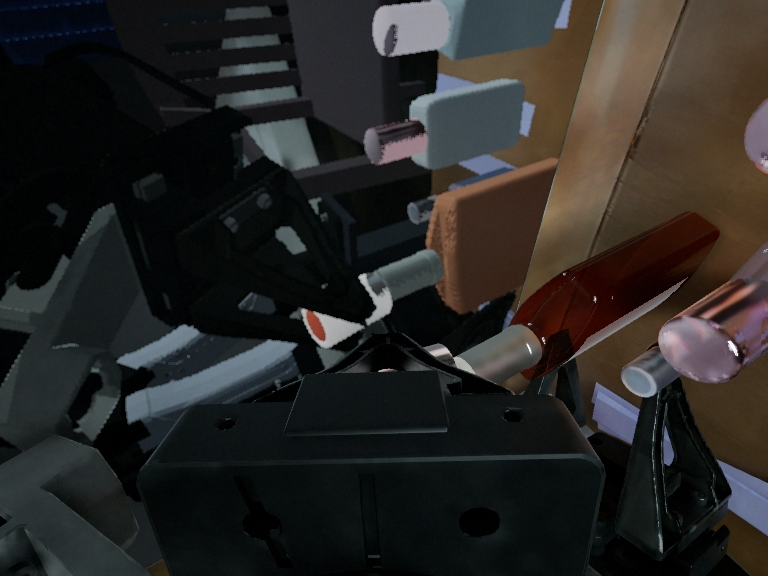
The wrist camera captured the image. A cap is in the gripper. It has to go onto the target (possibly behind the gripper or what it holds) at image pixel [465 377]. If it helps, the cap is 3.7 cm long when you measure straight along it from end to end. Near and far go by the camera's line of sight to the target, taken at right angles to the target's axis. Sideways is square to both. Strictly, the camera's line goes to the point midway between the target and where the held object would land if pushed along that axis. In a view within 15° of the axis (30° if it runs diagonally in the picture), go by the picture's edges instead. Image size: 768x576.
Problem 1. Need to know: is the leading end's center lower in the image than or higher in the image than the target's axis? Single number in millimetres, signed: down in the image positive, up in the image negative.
-5.8
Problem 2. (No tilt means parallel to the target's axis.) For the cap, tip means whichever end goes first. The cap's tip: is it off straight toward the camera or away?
Toward, by 2°.
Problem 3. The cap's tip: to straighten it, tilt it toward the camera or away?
Away, by 2°.
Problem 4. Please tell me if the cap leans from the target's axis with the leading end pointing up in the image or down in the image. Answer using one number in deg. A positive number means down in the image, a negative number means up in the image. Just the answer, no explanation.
11
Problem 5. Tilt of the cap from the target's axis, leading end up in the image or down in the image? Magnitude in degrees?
down, 11°
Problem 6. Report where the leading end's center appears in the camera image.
(446, 370)
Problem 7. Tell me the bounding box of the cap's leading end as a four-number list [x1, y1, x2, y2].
[433, 343, 460, 398]
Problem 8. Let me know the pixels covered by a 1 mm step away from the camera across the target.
1.1
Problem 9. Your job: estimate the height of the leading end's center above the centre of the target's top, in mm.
5.6 mm
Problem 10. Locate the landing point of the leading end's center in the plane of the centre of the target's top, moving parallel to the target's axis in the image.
(457, 364)
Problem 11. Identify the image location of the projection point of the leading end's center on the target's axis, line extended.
(454, 383)
